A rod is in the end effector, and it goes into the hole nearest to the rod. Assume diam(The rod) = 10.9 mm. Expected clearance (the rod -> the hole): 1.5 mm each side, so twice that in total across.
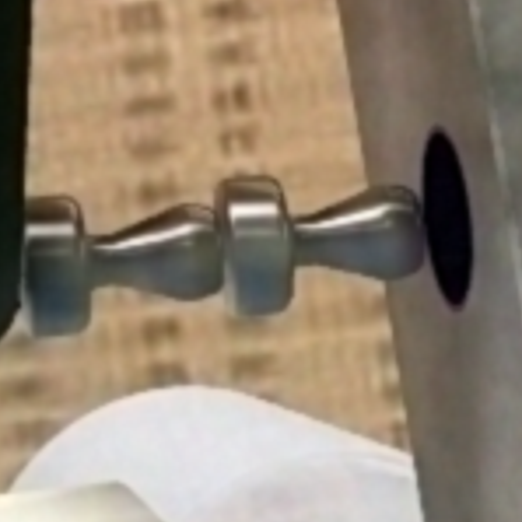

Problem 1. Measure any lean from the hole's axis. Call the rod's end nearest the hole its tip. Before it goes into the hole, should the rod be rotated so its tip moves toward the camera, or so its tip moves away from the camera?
It should be rotated so its tip moves away from the camera.

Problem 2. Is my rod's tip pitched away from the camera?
No.

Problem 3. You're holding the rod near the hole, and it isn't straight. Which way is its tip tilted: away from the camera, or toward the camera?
toward
